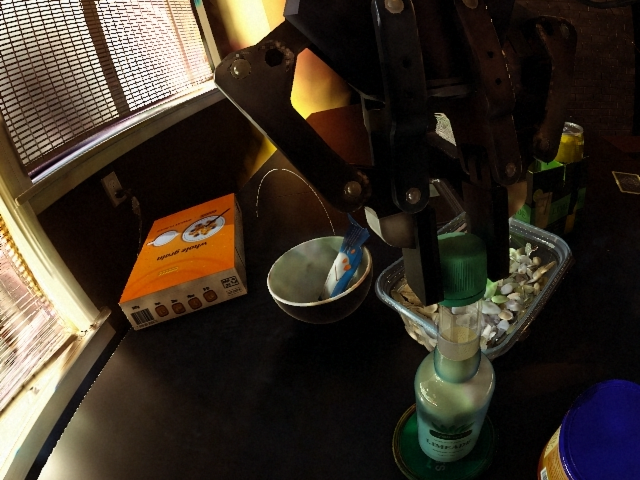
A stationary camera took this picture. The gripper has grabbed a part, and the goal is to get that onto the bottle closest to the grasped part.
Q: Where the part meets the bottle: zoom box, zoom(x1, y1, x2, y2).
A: zoom(390, 200, 520, 330)
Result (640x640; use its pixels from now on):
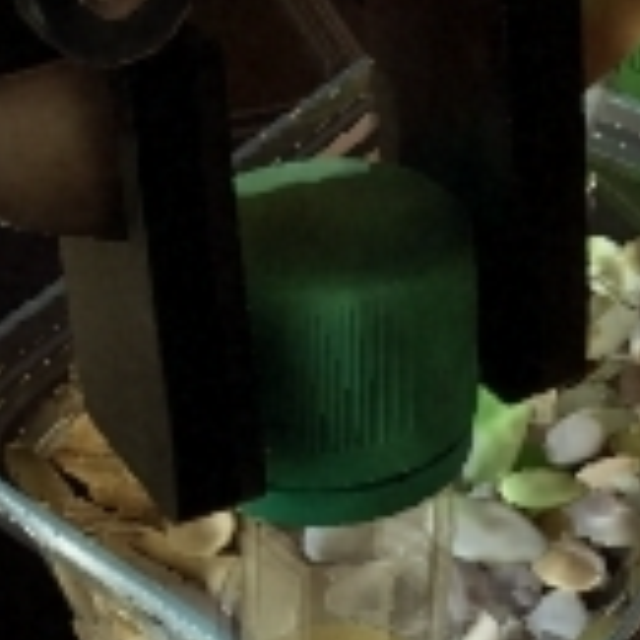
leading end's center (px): (330, 440)
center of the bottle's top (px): (347, 496)
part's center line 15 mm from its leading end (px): (322, 285)
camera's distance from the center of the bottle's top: 14.8 cm
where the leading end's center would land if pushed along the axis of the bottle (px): (329, 500)
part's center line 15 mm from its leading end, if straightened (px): (331, 303)

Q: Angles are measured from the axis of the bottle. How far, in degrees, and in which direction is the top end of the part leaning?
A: 3° to the left

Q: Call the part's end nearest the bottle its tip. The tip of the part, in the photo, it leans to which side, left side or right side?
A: right

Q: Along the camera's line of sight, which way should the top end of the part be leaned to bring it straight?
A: Toward the camera

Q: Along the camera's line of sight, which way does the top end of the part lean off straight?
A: Away from the camera
